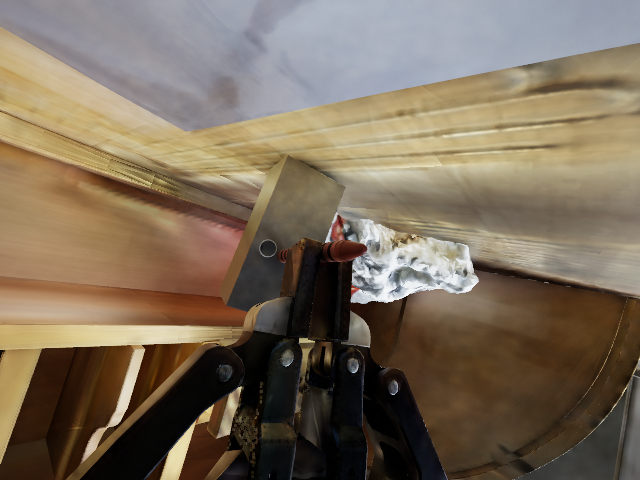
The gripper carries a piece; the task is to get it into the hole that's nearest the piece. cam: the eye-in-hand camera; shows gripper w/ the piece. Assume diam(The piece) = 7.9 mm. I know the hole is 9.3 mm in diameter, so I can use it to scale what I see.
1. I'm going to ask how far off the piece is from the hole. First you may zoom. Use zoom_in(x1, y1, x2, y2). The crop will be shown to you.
zoom_in(240, 200, 340, 300)
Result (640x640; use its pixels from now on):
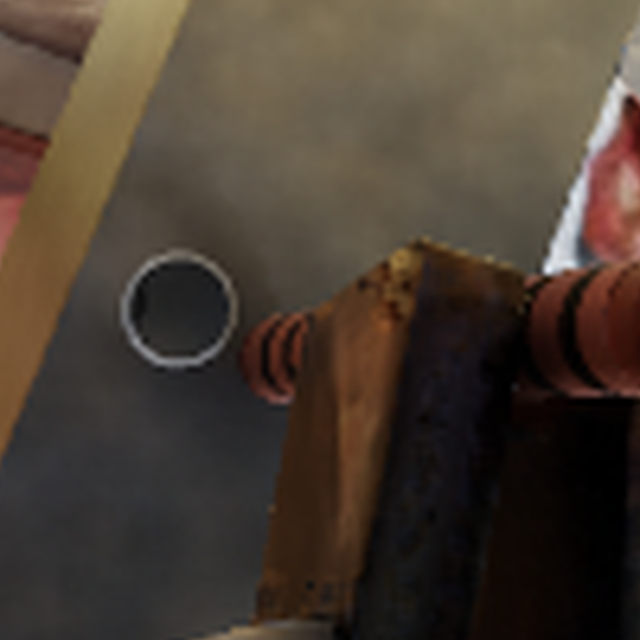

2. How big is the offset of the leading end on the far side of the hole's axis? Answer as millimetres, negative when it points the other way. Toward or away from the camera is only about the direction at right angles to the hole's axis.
10

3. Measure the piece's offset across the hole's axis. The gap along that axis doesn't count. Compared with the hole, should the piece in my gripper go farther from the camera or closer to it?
It should go closer to the camera.

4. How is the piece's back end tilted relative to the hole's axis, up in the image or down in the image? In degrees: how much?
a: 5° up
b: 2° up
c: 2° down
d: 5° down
a
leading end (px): [276, 359]
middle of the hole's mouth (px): [180, 309]
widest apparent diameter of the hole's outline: 103 px
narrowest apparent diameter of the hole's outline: 100 px
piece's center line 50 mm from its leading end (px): [500, 339]
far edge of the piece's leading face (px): [314, 367]

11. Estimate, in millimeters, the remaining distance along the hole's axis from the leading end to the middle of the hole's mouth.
Unclear from nearly end-on: roughly 0 to 6 mm. A side view would settle it.
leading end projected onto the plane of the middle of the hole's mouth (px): [272, 359]
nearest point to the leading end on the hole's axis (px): [183, 310]
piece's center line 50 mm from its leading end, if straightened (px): [496, 409]
